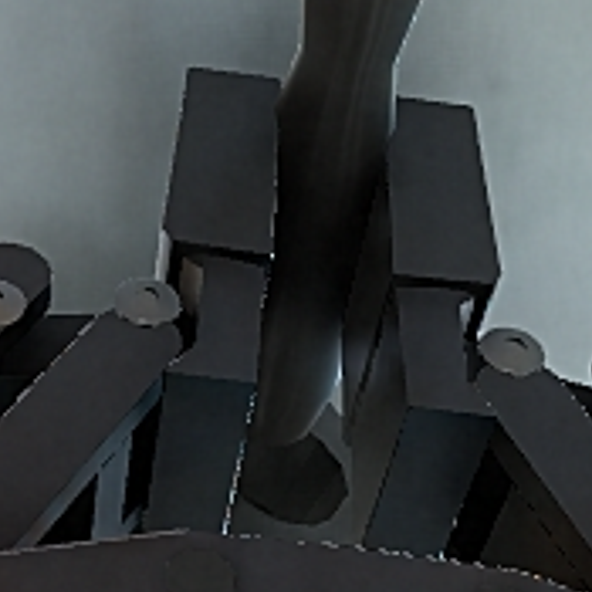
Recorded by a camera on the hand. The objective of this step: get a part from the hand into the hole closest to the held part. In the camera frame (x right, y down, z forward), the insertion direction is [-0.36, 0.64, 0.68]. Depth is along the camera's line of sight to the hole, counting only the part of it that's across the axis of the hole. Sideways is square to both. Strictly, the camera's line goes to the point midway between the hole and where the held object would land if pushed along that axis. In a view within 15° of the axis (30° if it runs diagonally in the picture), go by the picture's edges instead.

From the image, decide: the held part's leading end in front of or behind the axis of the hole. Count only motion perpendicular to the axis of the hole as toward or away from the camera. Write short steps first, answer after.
Leading end at [267, 422], hole at [284, 469]
Gap along the axis ≈ 0.7 mm
Pushed straight in, it lands at [264, 427]
Its miss has a component of 24.4 px away from the viewer
Scale that way ≈ 7.21 px/mm
Offset = 24.4 / 7.21 = 3.4 mm
Final answer: Behind
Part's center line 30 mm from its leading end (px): [328, 145]
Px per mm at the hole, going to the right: 11.1
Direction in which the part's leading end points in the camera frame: [-0.11, 0.70, 0.71]
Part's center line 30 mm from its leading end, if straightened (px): [423, 171]
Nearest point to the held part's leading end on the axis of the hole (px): [287, 464]
